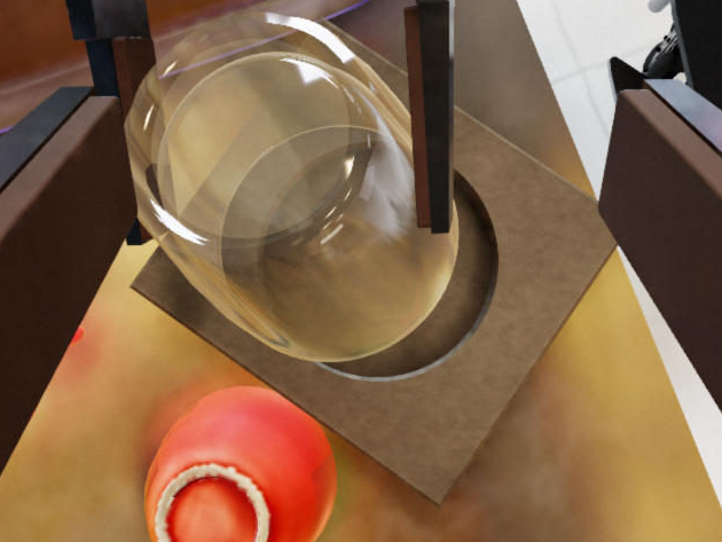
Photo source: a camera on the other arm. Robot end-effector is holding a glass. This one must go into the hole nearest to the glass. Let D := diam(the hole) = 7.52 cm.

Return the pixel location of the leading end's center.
(332, 237)

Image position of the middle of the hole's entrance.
(377, 259)

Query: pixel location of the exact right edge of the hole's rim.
(498, 259)

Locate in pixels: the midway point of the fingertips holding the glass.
(288, 227)

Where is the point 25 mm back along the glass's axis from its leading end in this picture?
(312, 212)

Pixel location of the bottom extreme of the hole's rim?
(377, 381)

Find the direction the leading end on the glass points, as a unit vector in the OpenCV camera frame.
[0.22, 0.25, 0.94]

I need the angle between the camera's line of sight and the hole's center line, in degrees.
3.7

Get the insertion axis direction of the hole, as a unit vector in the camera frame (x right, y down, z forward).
[0.03, 0.08, 1.00]

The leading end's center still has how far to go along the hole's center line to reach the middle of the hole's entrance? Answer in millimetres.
Unclear from nearly end-on: about 7 to 32 mm. A look from the side would help.

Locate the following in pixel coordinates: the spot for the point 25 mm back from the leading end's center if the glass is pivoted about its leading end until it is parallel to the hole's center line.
(329, 228)

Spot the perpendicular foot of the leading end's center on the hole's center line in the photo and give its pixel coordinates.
(378, 257)

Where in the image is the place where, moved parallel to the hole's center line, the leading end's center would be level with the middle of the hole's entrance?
(334, 240)

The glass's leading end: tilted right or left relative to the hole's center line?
right

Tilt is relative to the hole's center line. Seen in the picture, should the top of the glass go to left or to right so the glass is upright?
right

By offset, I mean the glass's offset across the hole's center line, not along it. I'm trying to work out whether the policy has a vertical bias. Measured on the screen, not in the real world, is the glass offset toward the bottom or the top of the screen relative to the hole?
Top

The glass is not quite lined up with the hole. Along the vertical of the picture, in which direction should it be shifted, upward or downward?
Downward

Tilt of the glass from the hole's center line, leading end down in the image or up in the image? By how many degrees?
9.9 degrees down

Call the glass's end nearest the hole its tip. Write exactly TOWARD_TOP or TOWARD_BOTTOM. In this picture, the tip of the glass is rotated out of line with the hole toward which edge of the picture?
TOWARD_BOTTOM

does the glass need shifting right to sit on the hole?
yes
